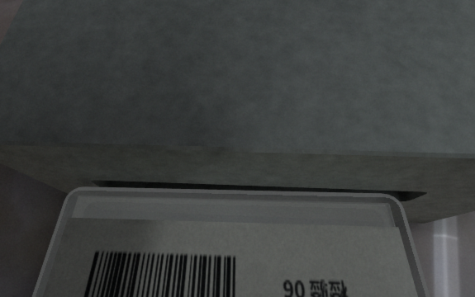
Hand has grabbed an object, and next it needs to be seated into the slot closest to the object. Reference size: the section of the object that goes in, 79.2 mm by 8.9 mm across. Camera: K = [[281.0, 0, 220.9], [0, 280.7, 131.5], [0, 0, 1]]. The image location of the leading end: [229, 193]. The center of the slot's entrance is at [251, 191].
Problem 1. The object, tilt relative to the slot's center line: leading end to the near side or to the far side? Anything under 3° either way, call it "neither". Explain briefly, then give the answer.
If it were straight, the object would be seen about 76° from end-on
It's seen about 71° from end-on
Its back end leans 76 - 71 = 5° to the near side, so its leading end points to the far side
Final answer: Far side
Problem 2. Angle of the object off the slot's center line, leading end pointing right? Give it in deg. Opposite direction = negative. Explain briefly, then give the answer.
Leading end at [229, 193]
10 mm back along its center line: [228, 234]
If it were straight, that would be at [228, 235]
The difference has a component of 0.4 px right
At about 4.3 px/mm, that's 0.4 / 4.3 = 0.1 mm
Its back end leans asin(0.1 / 10) = 1° that way, so its leading end points left
Final answer: -1
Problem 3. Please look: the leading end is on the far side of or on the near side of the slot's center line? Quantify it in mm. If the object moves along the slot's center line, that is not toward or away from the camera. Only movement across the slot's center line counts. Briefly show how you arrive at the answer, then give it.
Leading end at [229, 193], slot at [251, 191]
Gap along the axis ≈ 0.9 mm
Pushed straight in, it lands at [229, 189]
Its miss has a component of 0.8 px to the near side
Scale that way ≈ 1.01 px/mm
Offset = 0.8 / 1.01 = 0.8 mm
Final answer: 0.8 mm to the near side
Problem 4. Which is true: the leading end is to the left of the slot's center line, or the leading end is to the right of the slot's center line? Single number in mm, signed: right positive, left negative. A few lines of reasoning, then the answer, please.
Leading end at [229, 193], slot at [251, 191]
Gap along the axis ≈ 0.9 mm
Pushed straight in, it lands at [229, 189]
Its miss has a component of 22.2 px left
Scale that way ≈ 3.99 px/mm
Offset = 22.2 / 3.99 = 5.6 mm
Final answer: -5.6
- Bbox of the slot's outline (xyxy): [88, 179, 431, 201]
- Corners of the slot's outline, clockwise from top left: [88, 179], [431, 192], [406, 201], [105, 190]
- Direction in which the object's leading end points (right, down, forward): [0.04, -0.85, 0.52]
